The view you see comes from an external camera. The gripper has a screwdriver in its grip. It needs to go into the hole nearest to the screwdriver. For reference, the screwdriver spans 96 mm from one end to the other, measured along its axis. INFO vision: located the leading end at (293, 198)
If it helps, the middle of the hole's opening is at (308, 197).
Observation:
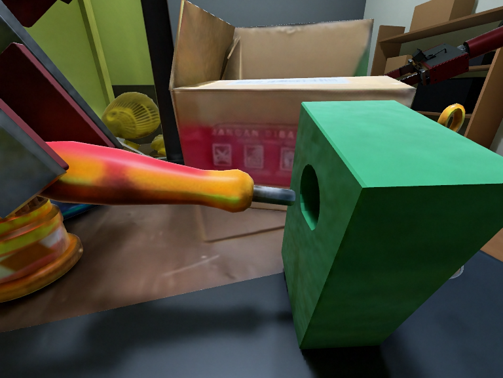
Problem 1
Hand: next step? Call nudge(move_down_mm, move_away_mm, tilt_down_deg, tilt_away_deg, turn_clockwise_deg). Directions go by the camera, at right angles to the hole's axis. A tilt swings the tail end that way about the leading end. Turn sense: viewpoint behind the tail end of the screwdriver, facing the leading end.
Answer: nudge(-0.1, -9.4, 8, 5, 0)
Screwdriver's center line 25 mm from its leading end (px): (228, 190)
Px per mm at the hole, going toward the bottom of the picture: 2.9
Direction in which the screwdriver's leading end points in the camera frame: [0.99, 0.12, 0.10]
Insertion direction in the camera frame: [1.00, -0.03, 0.03]
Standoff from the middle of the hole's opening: 3.1 mm
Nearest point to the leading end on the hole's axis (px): (299, 197)
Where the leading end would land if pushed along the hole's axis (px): (301, 197)
